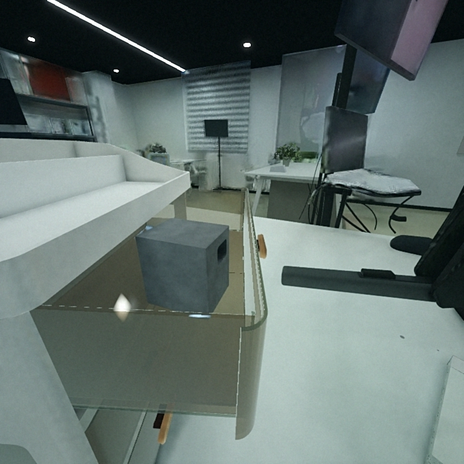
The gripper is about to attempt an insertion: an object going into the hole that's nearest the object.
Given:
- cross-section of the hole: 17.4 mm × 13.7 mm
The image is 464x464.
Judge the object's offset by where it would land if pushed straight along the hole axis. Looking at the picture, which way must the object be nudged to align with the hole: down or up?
Up
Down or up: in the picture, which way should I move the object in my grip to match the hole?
up
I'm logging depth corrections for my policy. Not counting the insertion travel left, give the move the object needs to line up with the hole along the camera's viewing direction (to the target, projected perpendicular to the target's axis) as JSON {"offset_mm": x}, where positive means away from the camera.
{"offset_mm": -4.7}
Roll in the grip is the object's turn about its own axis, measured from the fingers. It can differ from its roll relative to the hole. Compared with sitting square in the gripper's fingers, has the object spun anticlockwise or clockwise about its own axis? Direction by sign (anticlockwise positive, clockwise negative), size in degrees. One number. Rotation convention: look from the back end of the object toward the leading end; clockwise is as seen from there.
-5
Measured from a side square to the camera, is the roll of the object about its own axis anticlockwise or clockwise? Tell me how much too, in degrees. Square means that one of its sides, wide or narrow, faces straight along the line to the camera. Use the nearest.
anticlockwise, 26°
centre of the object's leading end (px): [281, 275]
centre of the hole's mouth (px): [222, 251]
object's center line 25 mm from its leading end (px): [322, 279]
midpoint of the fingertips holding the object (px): [423, 276]
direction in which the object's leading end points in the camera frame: [-0.96, -0.04, 0.28]
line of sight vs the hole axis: 71°
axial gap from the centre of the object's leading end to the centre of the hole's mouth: 41.8 mm
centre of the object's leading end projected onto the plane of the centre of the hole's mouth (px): [222, 263]
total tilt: 6°
